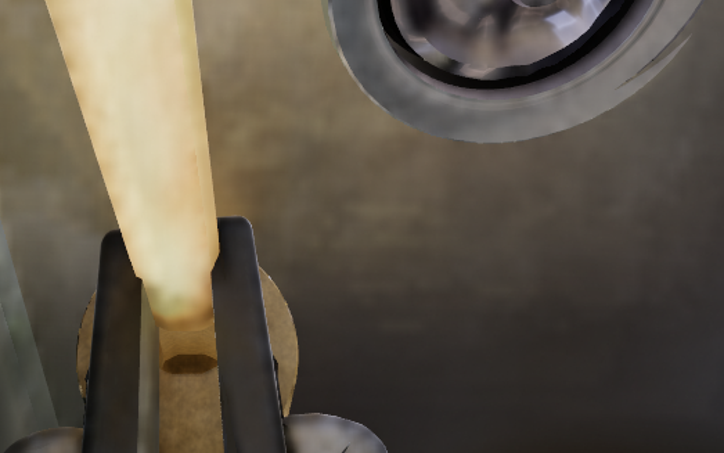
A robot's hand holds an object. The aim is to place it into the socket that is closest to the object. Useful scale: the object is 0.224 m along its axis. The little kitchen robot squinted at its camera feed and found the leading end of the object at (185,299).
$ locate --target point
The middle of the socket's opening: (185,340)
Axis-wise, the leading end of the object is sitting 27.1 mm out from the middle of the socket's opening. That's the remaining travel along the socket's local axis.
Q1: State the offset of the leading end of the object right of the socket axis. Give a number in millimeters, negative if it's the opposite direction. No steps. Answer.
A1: 1.0

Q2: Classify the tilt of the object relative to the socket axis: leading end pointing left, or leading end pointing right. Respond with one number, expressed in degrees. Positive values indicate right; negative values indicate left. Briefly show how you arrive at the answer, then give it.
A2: Leading end at (185,299)
50 mm back along its center line: (151,91)
If it were straight, that would be at (156,97)
The difference has a component of 4.5 px left
At about 9.62 px/mm, that's 4.5 / 9.62 = 0.5 mm
Its tail end leans asin(0.5 / 50) = 1° that way, so its leading end points right
Final answer: 1

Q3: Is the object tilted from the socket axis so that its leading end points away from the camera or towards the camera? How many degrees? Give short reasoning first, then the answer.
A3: If it were straight, the object would be seen about 23° from end-on
It's seen about 24° from end-on
Its tail end leans 24 - 23 = 1° away from the camera, so its leading end points towards the camera
Final answer: 1° towards

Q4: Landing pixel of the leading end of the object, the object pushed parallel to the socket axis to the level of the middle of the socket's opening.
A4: (193,357)
